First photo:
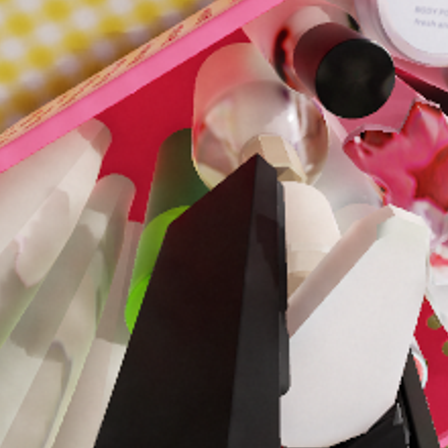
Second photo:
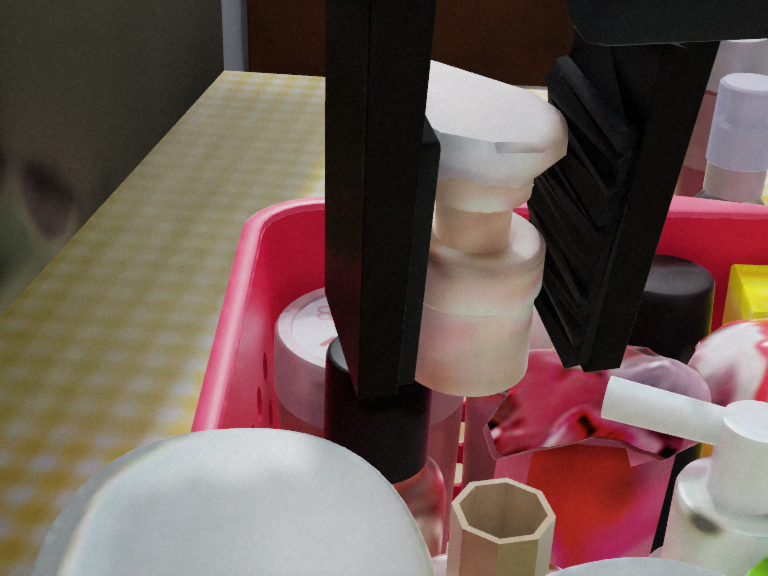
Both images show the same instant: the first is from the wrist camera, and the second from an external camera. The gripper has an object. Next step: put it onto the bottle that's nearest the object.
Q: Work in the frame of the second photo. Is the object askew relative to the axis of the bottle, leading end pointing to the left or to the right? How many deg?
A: Left, 3 degrees

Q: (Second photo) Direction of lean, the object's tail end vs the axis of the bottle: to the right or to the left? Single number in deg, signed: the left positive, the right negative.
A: -3

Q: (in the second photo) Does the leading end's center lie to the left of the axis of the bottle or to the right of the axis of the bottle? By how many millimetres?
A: Left, 10 mm

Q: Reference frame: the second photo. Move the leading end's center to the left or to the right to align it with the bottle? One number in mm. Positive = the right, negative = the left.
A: 10

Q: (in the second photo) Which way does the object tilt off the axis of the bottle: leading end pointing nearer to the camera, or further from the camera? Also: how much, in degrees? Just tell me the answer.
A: Further, 5 degrees

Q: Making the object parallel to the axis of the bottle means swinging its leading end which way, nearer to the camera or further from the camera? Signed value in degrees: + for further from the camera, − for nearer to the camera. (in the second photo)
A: -5
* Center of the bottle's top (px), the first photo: (278, 188)
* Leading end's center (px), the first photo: (285, 221)
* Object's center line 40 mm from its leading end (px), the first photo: (310, 367)
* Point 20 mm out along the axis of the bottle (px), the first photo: (288, 223)
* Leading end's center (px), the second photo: (462, 355)
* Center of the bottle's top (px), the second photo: (502, 508)
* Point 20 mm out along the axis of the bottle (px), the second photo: (511, 423)
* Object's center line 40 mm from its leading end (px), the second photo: (487, 155)
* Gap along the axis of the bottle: 33 mm
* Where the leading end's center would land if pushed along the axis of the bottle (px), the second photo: (451, 500)
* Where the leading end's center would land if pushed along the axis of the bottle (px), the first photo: (268, 162)

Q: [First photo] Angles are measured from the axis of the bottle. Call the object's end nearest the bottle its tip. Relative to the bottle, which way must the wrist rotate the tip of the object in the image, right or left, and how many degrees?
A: Left, 4 degrees

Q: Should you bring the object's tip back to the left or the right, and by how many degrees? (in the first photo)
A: The left, 4°
